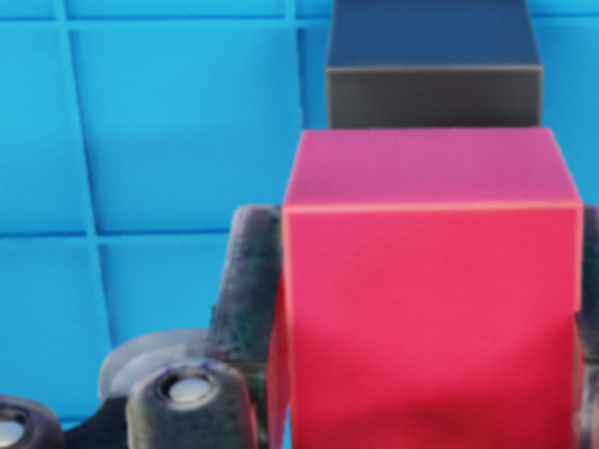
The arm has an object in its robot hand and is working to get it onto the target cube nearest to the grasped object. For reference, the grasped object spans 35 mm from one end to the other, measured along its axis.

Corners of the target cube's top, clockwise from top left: (323, 66), (545, 64), (538, 255), (331, 259)
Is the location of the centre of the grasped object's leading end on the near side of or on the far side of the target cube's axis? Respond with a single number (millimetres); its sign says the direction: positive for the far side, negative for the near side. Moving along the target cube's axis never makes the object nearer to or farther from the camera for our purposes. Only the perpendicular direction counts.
-1.9
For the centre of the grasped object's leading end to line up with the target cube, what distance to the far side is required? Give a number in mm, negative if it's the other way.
1.9
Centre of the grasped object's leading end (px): (428, 245)
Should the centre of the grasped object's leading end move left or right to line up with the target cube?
Right
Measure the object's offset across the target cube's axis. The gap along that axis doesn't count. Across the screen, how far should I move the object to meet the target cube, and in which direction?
1.7 mm to the right
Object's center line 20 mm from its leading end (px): (431, 296)
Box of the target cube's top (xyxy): [323, 64, 545, 259]
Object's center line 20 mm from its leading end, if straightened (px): (431, 321)
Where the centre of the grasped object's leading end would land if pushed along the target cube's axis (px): (424, 154)
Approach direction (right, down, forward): [-0.08, -0.45, 0.89]
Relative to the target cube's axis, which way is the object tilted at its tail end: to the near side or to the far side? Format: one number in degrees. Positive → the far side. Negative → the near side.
-10
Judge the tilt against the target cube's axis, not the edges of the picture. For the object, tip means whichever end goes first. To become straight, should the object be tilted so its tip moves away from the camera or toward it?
It should be tilted so its tip moves toward the camera.
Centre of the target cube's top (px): (435, 164)
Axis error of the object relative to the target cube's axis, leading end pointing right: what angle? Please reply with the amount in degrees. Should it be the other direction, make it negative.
-1
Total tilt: 10°
